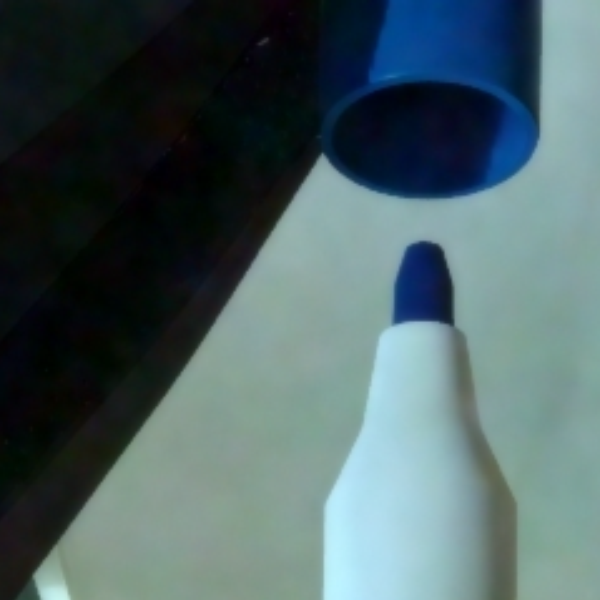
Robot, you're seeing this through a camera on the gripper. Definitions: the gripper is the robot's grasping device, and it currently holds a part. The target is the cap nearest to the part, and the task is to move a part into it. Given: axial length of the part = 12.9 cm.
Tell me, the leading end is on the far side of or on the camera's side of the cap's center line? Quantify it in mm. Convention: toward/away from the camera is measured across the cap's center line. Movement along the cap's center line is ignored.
camera's side, 4.7 mm
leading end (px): (424, 240)
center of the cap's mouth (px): (428, 141)
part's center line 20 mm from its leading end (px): (420, 545)
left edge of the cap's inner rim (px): (331, 141)
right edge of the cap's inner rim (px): (526, 141)
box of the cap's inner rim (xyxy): [331, 81, 525, 193]
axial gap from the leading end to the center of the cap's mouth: 9.1 mm
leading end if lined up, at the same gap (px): (426, 274)
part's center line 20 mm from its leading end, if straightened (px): (417, 545)
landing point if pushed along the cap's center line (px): (426, 100)
